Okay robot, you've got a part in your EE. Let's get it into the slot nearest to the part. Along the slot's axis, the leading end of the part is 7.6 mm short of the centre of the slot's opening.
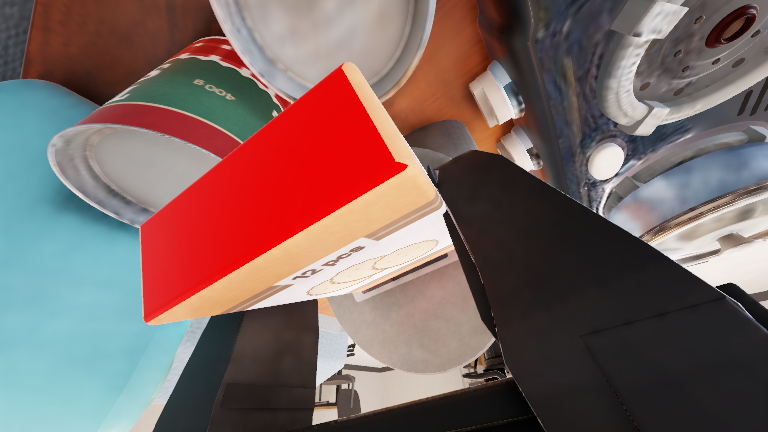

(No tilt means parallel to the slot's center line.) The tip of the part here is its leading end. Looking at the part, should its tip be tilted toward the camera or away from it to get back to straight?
toward
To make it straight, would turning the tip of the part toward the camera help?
Yes
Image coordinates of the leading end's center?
(402, 247)
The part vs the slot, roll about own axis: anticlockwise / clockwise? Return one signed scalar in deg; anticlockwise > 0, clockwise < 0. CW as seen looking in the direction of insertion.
+1
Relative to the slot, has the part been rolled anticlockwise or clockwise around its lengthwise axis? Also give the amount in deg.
1° anticlockwise
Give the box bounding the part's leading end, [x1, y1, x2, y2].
[347, 198, 470, 292]
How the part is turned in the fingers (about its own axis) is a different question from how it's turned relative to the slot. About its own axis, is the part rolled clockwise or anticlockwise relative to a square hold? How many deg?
2° anticlockwise
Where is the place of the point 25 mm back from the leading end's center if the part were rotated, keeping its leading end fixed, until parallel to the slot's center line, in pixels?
(364, 254)
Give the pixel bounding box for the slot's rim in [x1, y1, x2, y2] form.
[347, 212, 448, 295]
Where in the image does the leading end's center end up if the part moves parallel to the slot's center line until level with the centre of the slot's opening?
(411, 245)
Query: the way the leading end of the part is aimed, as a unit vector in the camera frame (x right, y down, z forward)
[0.40, 0.20, 0.89]
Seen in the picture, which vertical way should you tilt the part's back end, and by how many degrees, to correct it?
Down, 8°
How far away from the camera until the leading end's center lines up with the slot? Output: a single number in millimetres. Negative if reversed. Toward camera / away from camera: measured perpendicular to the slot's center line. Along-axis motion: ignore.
+11
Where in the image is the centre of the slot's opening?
(391, 257)
